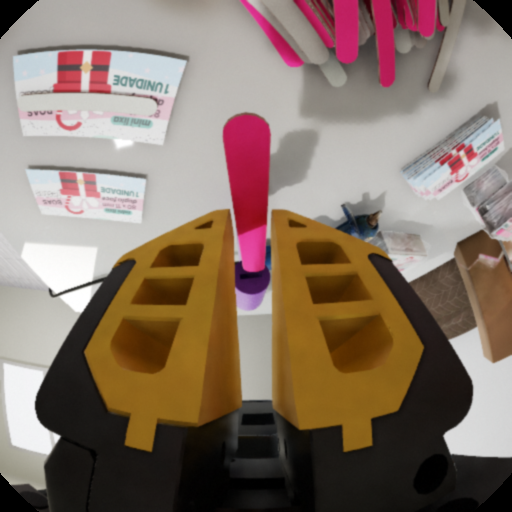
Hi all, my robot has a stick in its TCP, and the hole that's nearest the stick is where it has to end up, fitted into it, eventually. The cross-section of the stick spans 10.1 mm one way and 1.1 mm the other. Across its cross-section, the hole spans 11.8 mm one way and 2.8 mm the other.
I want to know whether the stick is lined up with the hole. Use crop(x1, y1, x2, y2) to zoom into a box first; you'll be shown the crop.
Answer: crop(220, 220, 320, 320)
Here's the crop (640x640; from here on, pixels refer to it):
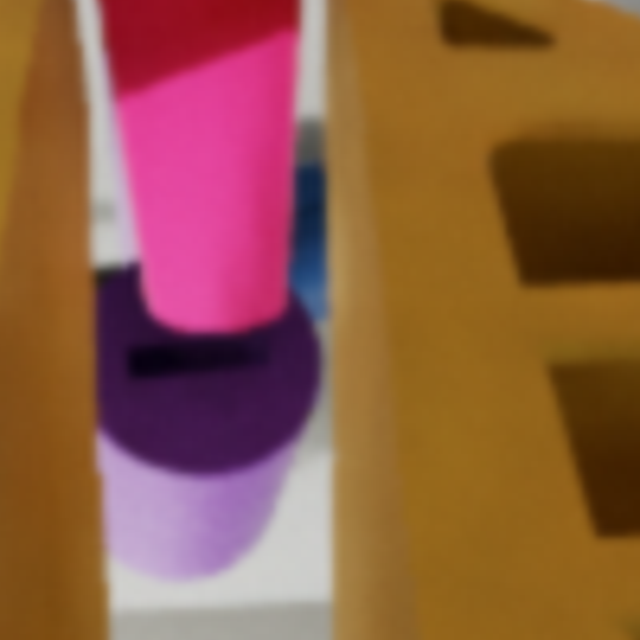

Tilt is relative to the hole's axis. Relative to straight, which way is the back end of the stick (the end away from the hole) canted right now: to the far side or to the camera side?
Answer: Camera side

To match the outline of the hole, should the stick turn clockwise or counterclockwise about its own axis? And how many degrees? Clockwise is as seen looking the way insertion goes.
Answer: Counterclockwise, 6°

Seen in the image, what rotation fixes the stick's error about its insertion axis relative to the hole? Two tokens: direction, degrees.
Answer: anticlockwise 6

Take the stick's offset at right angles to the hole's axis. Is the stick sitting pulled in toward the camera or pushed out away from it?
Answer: Pulled in toward the camera, 1.5 mm.

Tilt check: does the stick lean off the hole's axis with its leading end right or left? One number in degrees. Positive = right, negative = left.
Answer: 5

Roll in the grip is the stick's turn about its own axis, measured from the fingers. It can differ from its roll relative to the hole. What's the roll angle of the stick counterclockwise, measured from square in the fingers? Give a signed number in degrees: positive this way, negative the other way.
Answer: 1
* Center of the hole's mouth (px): [198, 356]
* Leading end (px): [218, 325]
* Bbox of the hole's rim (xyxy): [126, 334, 270, 379]
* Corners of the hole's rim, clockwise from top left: [126, 348], [265, 334], [270, 364], [130, 379]
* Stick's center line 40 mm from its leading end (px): [202, 37]
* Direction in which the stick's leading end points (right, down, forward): [0.01, 0.43, 0.90]
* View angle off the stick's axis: 22°
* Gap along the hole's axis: 10.9 mm
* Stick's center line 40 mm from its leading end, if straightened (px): [272, 26]
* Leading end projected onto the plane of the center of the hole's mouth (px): [209, 375]
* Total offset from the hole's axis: 1.9 mm
